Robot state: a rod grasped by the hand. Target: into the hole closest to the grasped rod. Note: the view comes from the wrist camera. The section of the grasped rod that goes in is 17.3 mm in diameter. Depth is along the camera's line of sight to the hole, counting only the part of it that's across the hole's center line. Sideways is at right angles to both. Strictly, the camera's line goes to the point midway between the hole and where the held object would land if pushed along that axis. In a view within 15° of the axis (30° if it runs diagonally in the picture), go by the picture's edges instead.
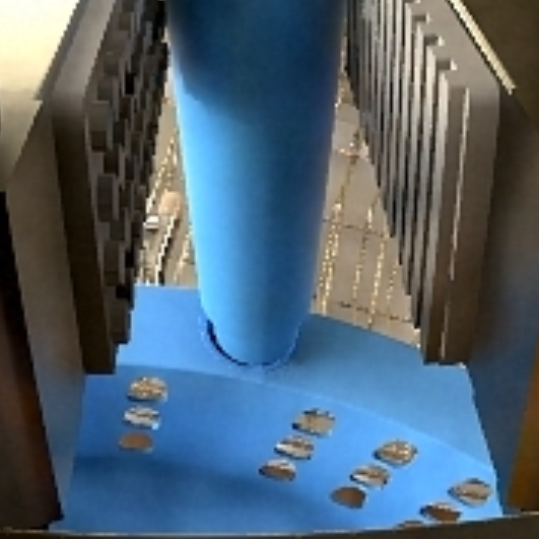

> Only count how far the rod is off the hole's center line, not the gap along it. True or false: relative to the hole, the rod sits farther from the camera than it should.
False
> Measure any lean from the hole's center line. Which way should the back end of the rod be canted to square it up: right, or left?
It should be canted right.
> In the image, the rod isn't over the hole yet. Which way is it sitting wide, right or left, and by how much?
Right, 1.1 mm
